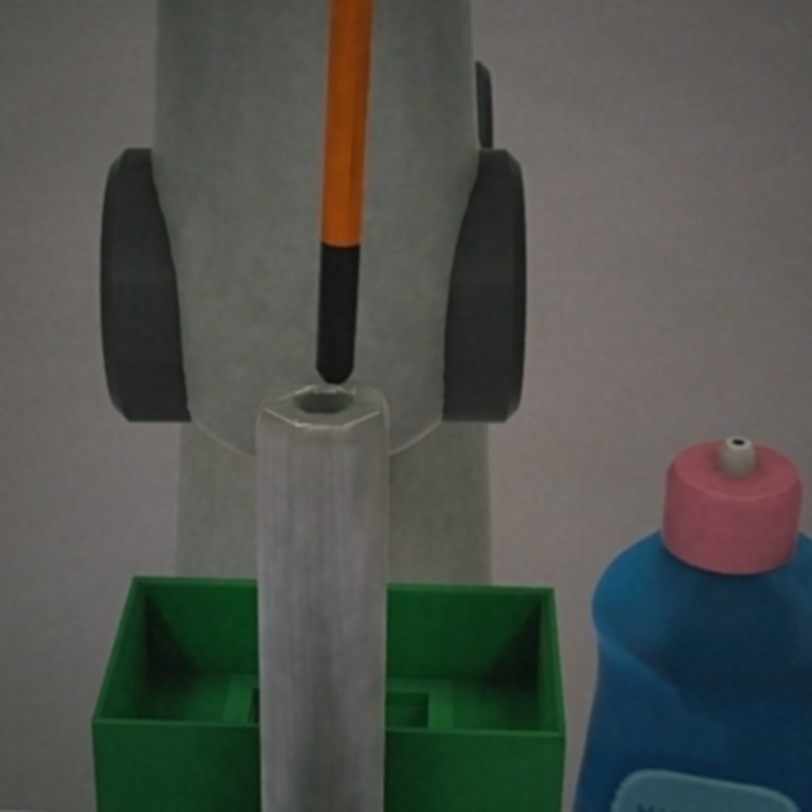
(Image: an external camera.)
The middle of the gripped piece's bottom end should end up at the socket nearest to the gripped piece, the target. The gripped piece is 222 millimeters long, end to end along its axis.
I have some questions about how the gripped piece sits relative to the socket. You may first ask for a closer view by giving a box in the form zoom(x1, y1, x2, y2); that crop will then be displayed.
zoom(230, 250, 420, 440)
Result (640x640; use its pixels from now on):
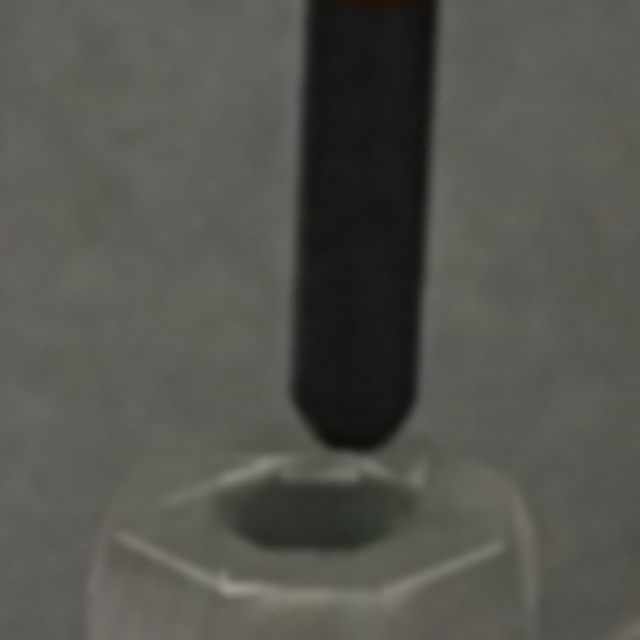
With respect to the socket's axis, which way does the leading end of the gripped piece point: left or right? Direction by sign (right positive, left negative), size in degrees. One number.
-2
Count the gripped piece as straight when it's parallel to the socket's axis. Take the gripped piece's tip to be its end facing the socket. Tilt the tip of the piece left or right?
Right
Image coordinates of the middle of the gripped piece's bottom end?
(353, 441)
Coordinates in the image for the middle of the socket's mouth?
(314, 504)
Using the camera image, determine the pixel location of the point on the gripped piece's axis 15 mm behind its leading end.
(365, 186)
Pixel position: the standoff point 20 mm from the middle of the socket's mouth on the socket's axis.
(314, 165)
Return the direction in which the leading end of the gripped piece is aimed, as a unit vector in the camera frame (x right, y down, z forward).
[-0.06, 0.90, 0.43]
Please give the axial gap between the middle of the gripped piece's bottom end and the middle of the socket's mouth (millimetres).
3.0 mm
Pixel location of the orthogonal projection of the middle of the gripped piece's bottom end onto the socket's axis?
(314, 453)
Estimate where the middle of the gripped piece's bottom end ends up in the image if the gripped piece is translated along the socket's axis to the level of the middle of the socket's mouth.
(353, 491)
